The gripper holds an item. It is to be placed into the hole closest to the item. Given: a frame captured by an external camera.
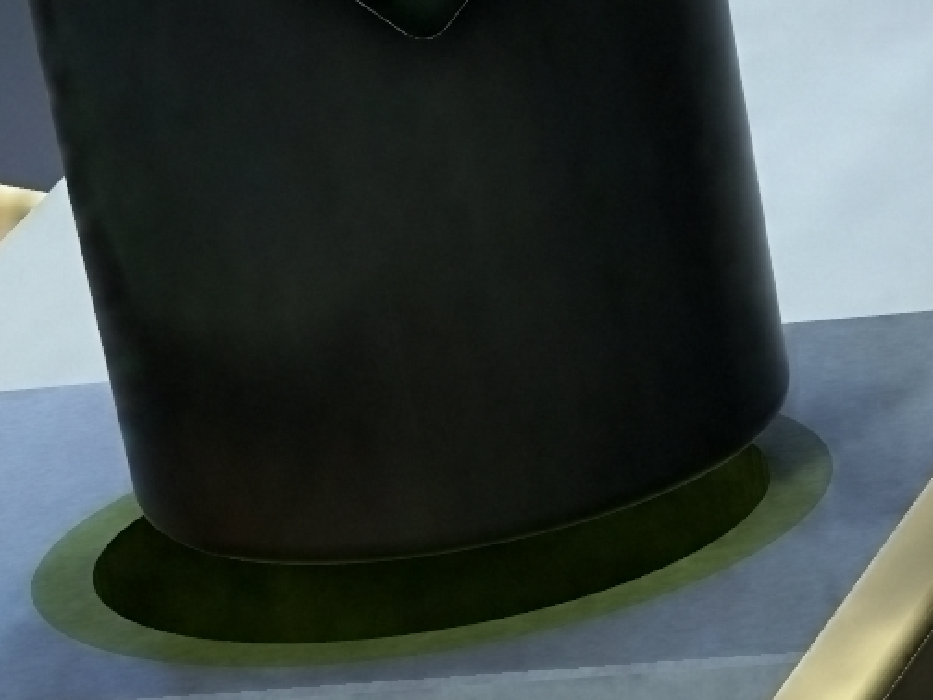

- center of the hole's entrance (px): (430, 520)
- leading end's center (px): (466, 454)
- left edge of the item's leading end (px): (144, 517)
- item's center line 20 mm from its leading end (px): (428, 257)
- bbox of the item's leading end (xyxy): [144, 347, 789, 572]
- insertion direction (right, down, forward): [0.16, 0.94, 0.30]
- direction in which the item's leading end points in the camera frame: [0.18, 0.94, 0.30]
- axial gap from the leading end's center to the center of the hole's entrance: 3 mm
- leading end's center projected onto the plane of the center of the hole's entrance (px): (472, 488)
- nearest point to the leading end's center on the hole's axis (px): (425, 486)
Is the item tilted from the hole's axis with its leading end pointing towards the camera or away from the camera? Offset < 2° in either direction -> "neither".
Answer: neither
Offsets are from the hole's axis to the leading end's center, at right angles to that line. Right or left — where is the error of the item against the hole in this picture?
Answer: Right
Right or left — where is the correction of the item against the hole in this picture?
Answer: Left
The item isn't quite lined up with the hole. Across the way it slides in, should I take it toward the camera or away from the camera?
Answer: toward
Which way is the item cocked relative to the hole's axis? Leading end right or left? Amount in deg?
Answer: 1° right
